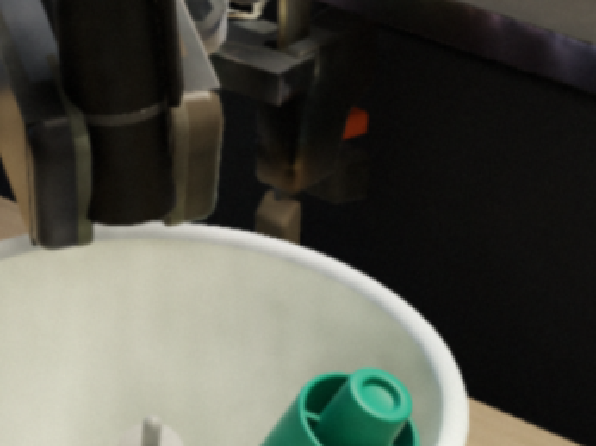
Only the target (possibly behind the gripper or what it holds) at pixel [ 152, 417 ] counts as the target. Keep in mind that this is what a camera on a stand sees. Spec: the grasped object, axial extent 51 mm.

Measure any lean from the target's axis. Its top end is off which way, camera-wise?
Away from the camera.

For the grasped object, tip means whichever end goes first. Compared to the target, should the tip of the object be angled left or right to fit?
Left.

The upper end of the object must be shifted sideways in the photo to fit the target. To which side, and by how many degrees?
Right, 4.5°

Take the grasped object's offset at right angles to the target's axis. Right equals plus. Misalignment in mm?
-2.6 mm

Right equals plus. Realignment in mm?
2.6 mm
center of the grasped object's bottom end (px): (128, 203)
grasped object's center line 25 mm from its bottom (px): (106, 6)
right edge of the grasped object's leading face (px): (178, 199)
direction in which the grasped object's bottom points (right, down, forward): [0.02, 0.84, 0.54]
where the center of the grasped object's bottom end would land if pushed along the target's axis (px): (133, 415)
